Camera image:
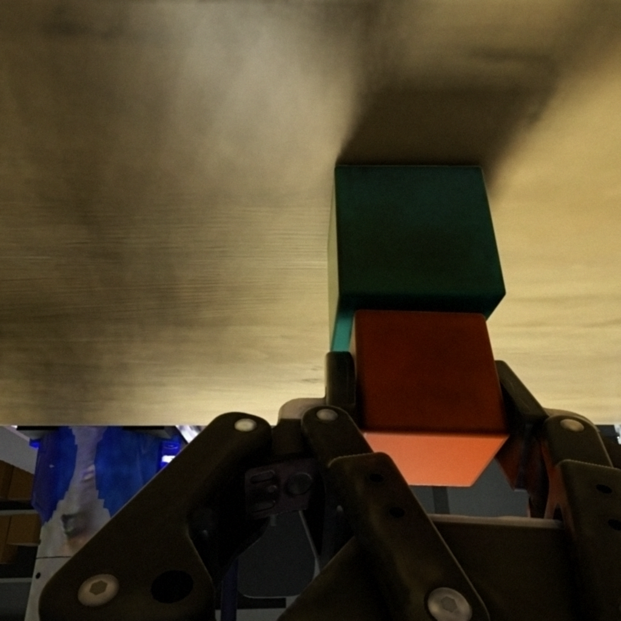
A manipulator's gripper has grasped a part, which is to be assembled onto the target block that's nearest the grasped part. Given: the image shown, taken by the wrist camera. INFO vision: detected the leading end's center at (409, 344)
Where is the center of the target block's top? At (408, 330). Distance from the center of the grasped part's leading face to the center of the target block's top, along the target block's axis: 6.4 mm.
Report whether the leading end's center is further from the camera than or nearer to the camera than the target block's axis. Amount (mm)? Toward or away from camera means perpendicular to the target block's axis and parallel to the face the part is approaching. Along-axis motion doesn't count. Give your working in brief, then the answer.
Leading end at (409, 344), target block at (408, 330)
Gap along the axis ≈ 6.4 mm
Pushed straight on, it lands at (407, 327)
Its miss has a component of 3.4 px nearer to the camera
Scale that way ≈ 1.22 px/mm
Offset = 3.4 / 1.22 = 2.8 mm
=> Nearer, 2.8 mm

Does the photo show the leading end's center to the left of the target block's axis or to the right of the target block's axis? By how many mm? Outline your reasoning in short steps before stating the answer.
Leading end at (409, 344), target block at (408, 330)
Gap along the axis ≈ 6.4 mm
Pushed straight on, it lands at (407, 327)
Its miss has a component of 0.3 px to the left
Scale that way ≈ 3.04 px/mm
Offset = 0.3 / 3.04 = 0.1 mm
=> Left, 0.1 mm

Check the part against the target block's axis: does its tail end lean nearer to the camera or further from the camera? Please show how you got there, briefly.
If it were straight, the part would be seen about 68° from end-on
It's seen about 57° from end-on
Its tail end leans 68 - 57 = 11° nearer to the camera, so its leading end points further from the camera
=> Nearer

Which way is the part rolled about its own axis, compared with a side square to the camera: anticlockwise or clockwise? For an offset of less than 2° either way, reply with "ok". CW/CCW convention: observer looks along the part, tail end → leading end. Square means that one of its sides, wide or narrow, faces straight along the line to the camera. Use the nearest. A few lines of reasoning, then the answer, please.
Across its leading end, its midline runs from (349, 342) to (469, 346)
Square to the camera, that would run from (349, 350) to (471, 339)
So it's rolled about 13° clockwise
=> Clockwise
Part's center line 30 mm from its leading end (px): (418, 430)
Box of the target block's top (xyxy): [329, 294, 508, 358]
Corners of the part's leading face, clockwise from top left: (354, 306), (485, 310), (455, 376), (345, 373)
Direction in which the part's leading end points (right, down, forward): [0.02, -0.80, 0.60]
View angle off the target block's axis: 66°
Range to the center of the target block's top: 18.6 cm
